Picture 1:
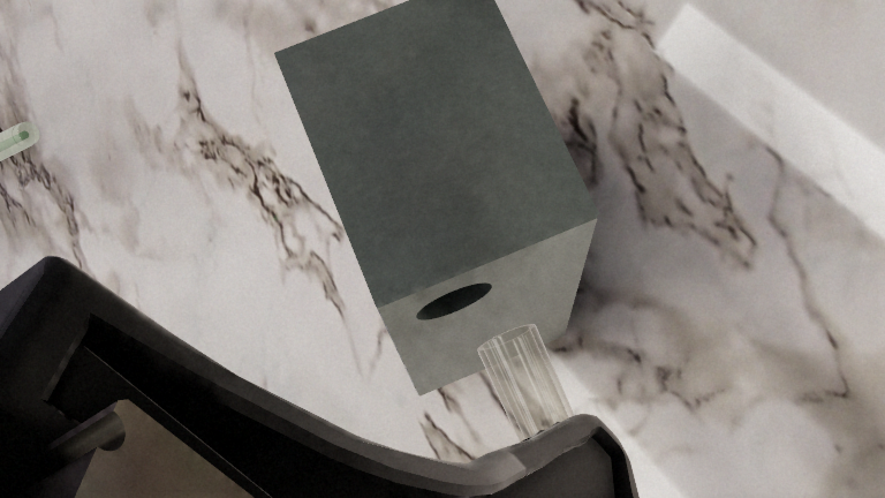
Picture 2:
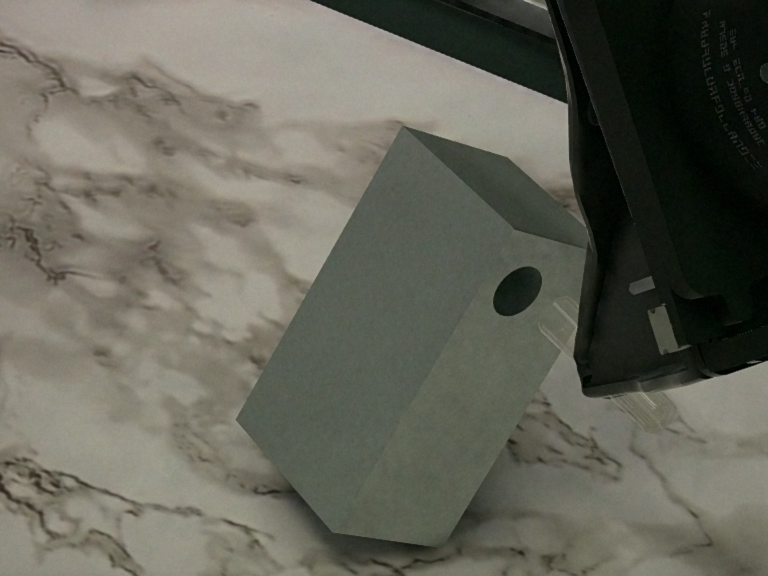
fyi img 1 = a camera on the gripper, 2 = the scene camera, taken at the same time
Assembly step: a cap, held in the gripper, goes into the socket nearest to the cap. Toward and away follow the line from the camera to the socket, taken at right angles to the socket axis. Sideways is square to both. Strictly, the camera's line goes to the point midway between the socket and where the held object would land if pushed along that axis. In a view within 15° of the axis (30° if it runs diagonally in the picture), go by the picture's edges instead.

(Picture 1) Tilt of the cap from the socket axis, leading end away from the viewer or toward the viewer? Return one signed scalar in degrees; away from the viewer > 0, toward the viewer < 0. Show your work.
If it were straight, the cap would be seen about 79° from end-on
It's seen about 80° from end-on
Its rear end leans 80 - 79 = 1° away from the viewer, so its leading end points toward the viewer
So: -1

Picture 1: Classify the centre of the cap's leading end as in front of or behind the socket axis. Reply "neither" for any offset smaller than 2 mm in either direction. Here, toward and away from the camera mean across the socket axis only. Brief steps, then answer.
Picture 1: leading end at (506, 337), socket at (454, 301)
Picture 2: leading end at (556, 314), socket at (517, 291)
Let g be the gap along the axis, d the offset away from picture 1's camera, and s the offset to the right in picture 1
s ≈ 5.6 mm
In picture 1 it looks 8.7 mm out along the axis: 0.97 g + 0.24 d = 8.7
In picture 2 it looks -2.3 mm across the axis (down is positive): 0.91 d - 0.41 s = -2.3
Solving: g = 9.0 mm, d = 0.0 mm
So: neither

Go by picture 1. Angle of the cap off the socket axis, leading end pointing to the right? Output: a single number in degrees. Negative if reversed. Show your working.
Leading end at (506, 337)
10 mm back along its center line: (531, 392)
If it were straight, that would be at (530, 392)
The difference has a component of 0.3 px to the right
At about 6.16 px/mm, that's 0.3 / 6.16 = 0.0 mm
Its rear end leans asin(0.0 / 10) = 0° that way
So: 0
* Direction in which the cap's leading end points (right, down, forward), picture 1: [-0.39, -0.88, 0.27]
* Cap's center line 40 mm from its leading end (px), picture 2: (658, 416)
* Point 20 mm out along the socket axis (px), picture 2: (567, 338)
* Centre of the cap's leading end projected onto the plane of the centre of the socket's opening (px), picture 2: (534, 293)
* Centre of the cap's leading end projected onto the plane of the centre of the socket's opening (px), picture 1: (484, 288)

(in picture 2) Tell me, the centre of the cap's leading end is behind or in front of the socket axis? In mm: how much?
Behind, 5.1 mm

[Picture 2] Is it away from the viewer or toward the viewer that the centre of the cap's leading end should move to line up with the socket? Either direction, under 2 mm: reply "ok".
Toward
